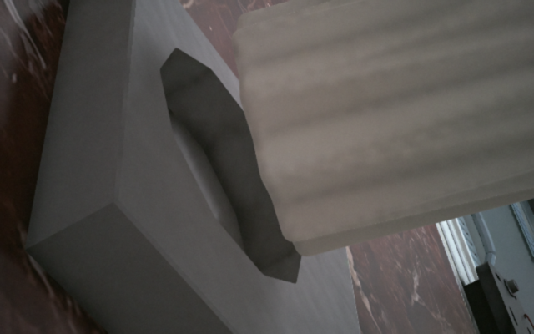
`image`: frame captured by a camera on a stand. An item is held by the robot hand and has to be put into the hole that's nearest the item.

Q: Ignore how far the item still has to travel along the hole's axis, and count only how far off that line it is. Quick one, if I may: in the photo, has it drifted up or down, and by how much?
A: Up, 3.2 mm
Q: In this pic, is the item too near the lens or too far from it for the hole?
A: Too near
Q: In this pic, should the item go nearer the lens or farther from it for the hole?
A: Farther
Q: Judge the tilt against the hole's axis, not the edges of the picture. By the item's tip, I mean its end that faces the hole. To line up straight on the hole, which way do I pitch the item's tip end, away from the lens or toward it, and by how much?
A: Away from the lens, 8°
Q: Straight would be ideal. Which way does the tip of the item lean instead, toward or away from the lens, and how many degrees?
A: Toward the lens, 8°
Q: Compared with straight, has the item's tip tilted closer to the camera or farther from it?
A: Closer to the camera.
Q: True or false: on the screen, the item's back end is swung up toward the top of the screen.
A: False
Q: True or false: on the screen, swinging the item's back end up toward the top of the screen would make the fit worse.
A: False
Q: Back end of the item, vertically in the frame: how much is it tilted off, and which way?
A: 13°, down
